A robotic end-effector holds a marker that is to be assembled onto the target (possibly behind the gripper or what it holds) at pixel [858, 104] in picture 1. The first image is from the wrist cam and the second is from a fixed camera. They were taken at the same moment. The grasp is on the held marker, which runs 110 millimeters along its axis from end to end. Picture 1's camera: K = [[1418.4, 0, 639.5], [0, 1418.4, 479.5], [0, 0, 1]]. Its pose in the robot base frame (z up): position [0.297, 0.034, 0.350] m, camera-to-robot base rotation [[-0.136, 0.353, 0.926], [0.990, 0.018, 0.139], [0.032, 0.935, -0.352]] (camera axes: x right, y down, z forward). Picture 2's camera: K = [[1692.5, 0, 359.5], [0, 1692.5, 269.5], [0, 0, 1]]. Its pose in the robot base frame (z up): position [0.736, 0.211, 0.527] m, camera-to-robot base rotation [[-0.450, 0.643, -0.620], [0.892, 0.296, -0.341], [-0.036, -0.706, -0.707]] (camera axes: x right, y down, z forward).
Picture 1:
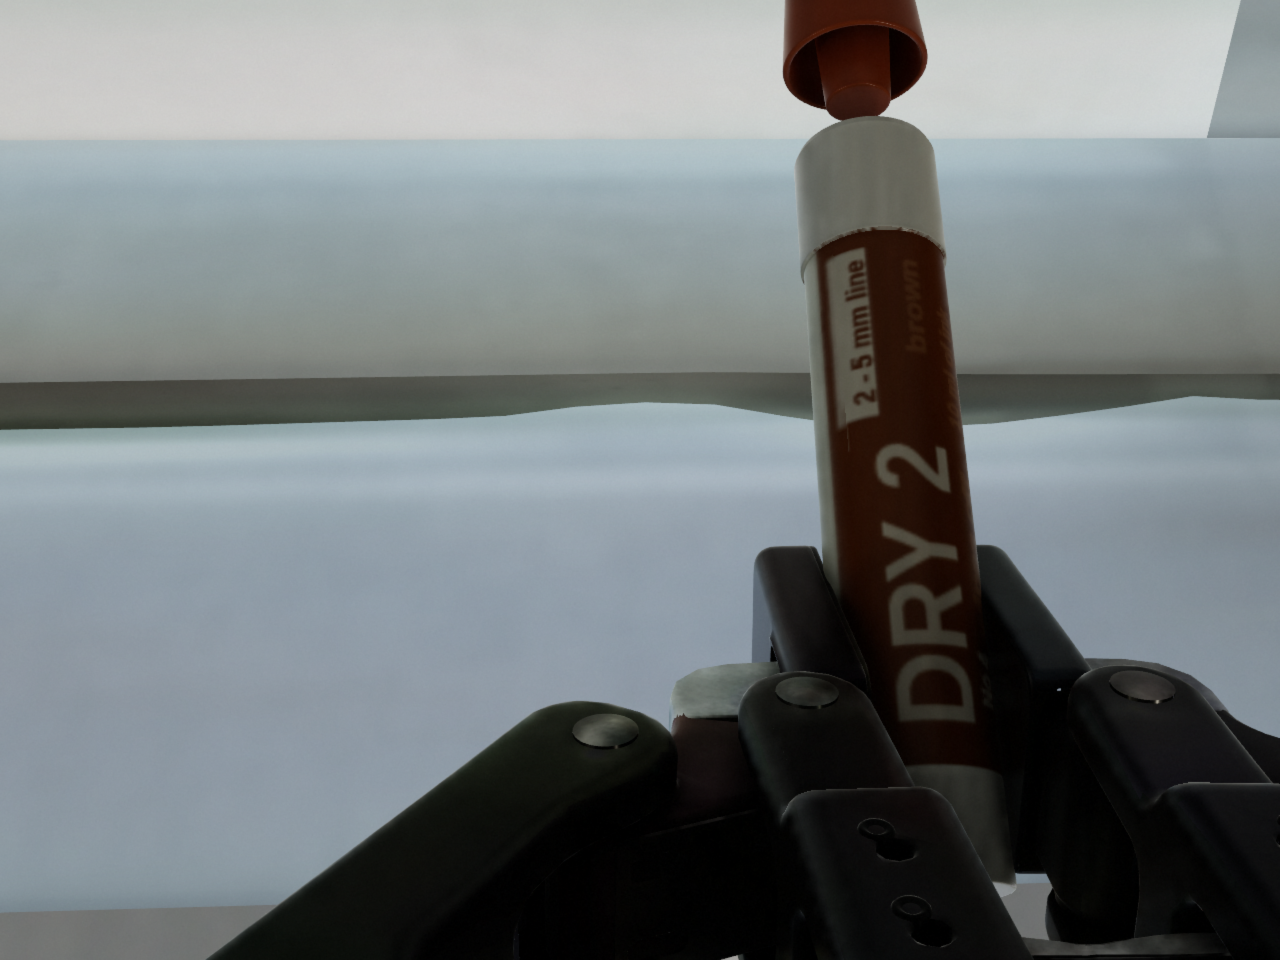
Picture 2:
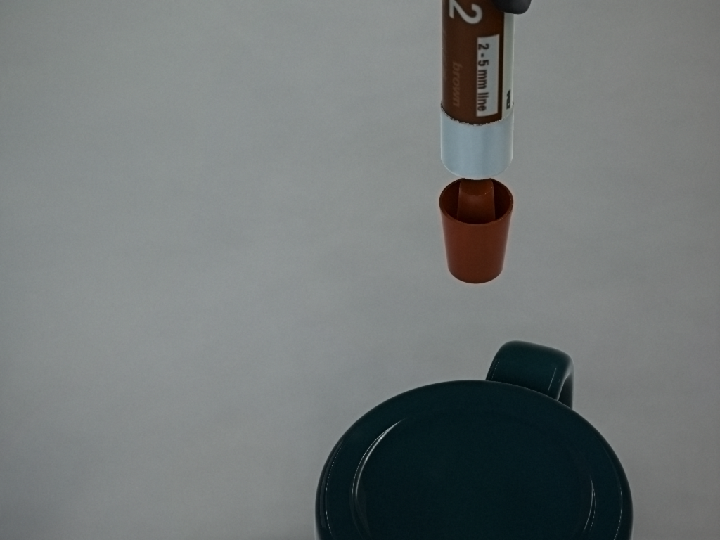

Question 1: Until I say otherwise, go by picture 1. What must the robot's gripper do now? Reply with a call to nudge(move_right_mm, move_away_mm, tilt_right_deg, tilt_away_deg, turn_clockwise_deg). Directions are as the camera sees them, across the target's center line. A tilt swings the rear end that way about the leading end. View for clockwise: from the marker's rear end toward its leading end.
nudge(0.1, 0.1, 0, 5, 0)
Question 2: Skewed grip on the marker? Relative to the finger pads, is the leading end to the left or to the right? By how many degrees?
1 degree right
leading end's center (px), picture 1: (863, 158)
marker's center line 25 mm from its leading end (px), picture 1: (879, 327)
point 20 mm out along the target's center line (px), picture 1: (872, 239)
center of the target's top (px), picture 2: (476, 184)
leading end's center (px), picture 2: (476, 159)
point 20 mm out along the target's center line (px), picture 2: (477, 123)
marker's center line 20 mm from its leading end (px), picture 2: (477, 92)
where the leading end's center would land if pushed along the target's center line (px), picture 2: (476, 184)
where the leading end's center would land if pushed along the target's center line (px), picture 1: (857, 103)
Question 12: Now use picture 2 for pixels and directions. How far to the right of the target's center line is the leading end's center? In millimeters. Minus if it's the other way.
0
